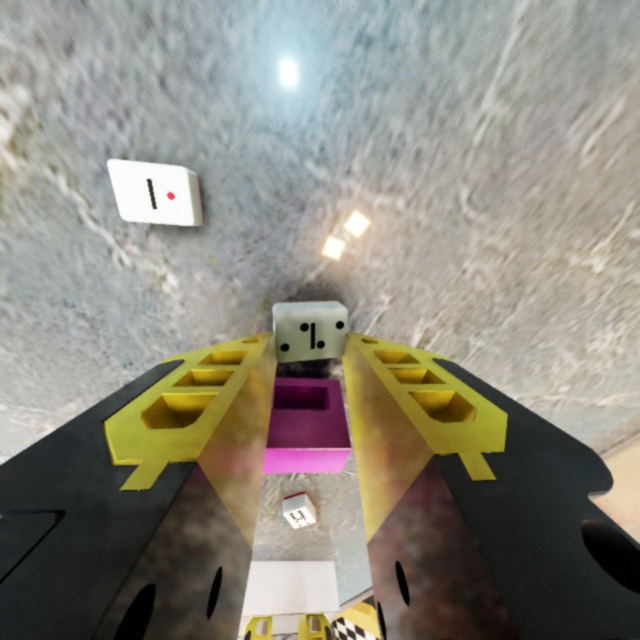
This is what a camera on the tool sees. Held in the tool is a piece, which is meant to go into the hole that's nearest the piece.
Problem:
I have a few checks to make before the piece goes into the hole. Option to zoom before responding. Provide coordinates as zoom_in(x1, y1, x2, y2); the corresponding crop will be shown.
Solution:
zoom_in(250, 260, 430, 440)
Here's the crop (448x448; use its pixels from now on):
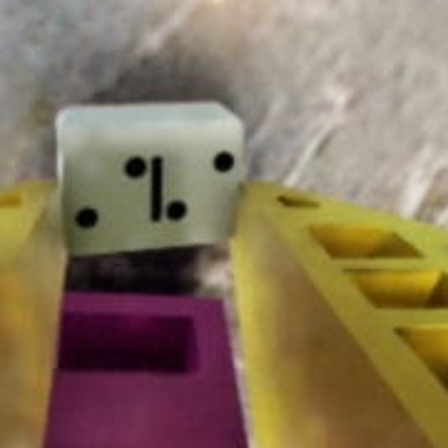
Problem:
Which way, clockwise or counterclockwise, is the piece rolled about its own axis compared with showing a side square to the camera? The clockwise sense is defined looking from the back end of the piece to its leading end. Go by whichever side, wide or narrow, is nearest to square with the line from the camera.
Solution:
Counterclockwise
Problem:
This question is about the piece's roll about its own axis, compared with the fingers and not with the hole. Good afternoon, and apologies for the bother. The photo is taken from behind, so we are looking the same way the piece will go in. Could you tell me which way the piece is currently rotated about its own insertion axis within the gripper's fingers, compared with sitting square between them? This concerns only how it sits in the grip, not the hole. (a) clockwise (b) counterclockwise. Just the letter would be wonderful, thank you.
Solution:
b
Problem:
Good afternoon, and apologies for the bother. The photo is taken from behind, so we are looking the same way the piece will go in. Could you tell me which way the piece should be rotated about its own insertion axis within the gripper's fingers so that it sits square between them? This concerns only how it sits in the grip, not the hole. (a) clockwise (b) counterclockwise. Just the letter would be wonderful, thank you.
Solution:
a
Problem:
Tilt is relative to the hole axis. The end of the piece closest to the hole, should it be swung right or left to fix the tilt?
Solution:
It should be swung left.
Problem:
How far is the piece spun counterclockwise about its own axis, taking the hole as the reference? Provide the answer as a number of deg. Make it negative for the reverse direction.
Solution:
+8
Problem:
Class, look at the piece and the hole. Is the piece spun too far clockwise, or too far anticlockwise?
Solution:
anticlockwise
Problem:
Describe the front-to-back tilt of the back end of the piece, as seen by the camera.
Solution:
Leaning away from the camera
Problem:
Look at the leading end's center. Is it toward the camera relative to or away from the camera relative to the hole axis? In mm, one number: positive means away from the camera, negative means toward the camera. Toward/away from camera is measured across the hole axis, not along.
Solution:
-1.8
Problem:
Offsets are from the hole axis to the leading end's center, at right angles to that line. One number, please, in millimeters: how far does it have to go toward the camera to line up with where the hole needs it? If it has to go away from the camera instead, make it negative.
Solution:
-1.8 mm
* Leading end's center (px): [147, 233]
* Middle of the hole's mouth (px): [128, 341]
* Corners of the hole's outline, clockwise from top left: [60, 311], [193, 316], [200, 373], [53, 370]
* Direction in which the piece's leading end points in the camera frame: [-0.03, 0.95, 0.32]
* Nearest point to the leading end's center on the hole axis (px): [146, 225]
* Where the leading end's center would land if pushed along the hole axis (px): [128, 348]
